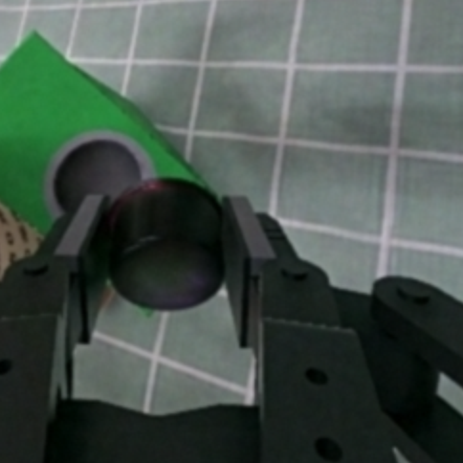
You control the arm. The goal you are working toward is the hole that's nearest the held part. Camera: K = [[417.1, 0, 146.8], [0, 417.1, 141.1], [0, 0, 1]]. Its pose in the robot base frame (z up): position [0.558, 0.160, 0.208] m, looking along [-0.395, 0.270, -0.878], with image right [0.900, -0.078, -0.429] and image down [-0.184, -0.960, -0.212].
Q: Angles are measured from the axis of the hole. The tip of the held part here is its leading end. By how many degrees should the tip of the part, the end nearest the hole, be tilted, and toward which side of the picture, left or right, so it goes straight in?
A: 12.5° to the left
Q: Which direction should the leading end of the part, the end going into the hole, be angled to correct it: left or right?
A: left
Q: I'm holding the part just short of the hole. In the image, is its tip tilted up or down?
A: Up
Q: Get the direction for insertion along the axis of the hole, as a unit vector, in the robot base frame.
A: [-0.57, 0.35, -0.74]
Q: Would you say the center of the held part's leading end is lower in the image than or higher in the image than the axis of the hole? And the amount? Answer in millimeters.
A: 3.5 mm lower
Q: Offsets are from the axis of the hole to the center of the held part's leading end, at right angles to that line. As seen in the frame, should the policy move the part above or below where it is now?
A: Above
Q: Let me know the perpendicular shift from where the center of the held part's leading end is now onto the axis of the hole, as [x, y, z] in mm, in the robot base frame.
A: [-10.7, 3.3, 9.7]
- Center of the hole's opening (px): (101, 187)
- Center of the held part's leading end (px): (165, 219)
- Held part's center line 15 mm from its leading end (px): (166, 261)
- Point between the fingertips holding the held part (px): (166, 235)
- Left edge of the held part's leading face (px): (108, 213)
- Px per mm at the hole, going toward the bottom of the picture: 2.6
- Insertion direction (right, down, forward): [-0.22, -0.07, 0.97]
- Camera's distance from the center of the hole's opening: 15.8 cm
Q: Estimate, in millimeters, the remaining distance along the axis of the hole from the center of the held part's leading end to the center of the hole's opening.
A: Hard to tell when looking along the axis: about 27 to 44 mm. A side view would settle it.
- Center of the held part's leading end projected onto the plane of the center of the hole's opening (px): (139, 194)
